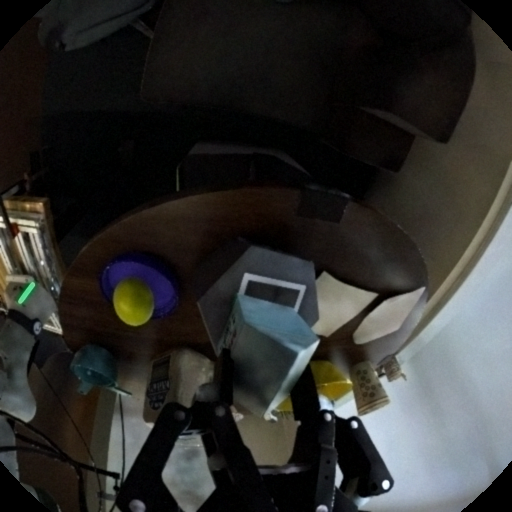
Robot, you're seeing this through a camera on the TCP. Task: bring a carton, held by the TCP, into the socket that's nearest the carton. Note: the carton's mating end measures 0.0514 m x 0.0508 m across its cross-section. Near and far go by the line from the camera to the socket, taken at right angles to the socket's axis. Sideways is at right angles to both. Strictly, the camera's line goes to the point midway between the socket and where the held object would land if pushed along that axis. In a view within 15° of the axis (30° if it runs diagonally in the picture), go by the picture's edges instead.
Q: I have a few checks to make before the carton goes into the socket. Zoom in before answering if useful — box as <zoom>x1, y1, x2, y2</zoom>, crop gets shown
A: <zoom>140, 270, 330, 460</zoom>
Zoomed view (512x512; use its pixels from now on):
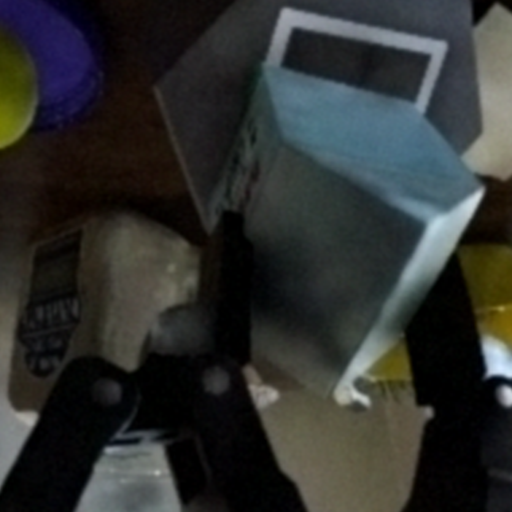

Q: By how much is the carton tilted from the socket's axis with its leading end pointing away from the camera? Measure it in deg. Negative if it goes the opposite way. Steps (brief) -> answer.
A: Leading end at [310, 156]
50 mm back along its center line: [345, 250]
If it were straight, that would be at [382, 249]
The difference has a component of 19.6 px nearer to the camera
At about 2.91 px/mm, that's 19.6 / 2.91 = 6.7 mm
Its rear end leans asin(6.7 / 50) = 8° that way, so its leading end points further from the camera
Answer: 8

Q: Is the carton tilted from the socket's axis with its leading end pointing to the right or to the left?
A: Right

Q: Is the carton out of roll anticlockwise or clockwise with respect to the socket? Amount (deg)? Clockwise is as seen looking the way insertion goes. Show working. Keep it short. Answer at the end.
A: Across its leading end, its midline runs from [232, 135] to [383, 172]
Matched to the socket, that would run from [230, 139] to [384, 169]
So it's rolled about 3° clockwise
Answer: Clockwise, 3 deg
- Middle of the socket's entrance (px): [341, 117]
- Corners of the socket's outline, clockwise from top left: [290, 25], [432, 54], [383, 191], [245, 179]
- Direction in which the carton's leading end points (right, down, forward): [-0.17, -0.16, 0.97]
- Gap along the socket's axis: 7.1 mm
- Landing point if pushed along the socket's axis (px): [302, 145]
